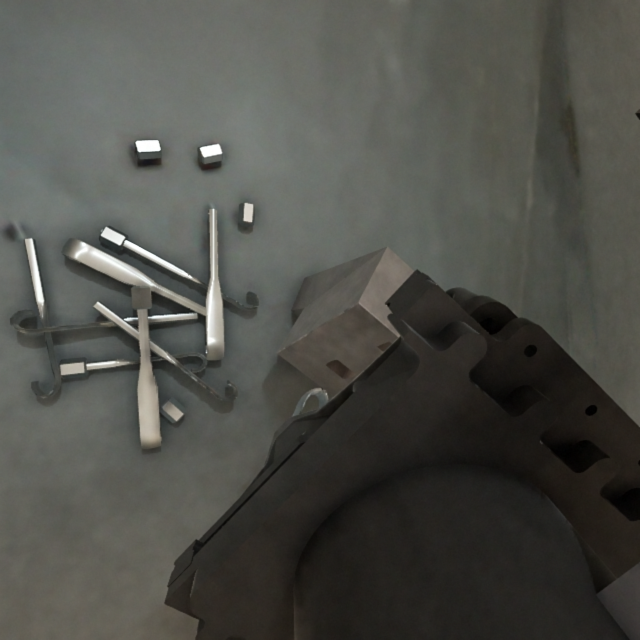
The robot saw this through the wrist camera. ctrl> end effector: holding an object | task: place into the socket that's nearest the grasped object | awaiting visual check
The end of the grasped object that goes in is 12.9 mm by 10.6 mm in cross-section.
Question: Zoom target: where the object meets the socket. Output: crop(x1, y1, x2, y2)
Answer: crop(300, 320, 400, 420)
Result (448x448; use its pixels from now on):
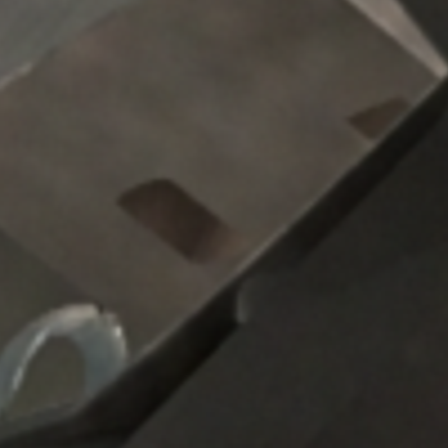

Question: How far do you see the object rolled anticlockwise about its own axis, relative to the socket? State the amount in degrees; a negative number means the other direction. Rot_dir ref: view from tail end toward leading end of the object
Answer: 9

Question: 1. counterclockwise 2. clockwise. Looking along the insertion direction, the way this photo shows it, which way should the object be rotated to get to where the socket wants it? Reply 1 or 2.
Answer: 2

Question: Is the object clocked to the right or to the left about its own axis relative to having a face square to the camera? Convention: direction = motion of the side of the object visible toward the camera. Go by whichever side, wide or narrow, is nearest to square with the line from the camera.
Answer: Right

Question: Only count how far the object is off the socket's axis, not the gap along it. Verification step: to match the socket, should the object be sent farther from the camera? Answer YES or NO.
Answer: YES

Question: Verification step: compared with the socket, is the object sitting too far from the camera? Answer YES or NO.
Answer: NO

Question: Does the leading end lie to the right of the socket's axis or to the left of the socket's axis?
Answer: Left

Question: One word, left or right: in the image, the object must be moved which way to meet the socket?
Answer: right

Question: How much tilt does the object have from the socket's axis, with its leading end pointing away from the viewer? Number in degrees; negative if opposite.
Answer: -4
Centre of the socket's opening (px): (181, 222)
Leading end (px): (90, 317)
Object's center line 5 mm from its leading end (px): (71, 355)
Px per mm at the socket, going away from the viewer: 3.9
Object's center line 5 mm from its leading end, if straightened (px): (71, 354)
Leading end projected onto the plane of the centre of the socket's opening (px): (156, 187)
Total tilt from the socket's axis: 4 deg
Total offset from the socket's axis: 7 mm
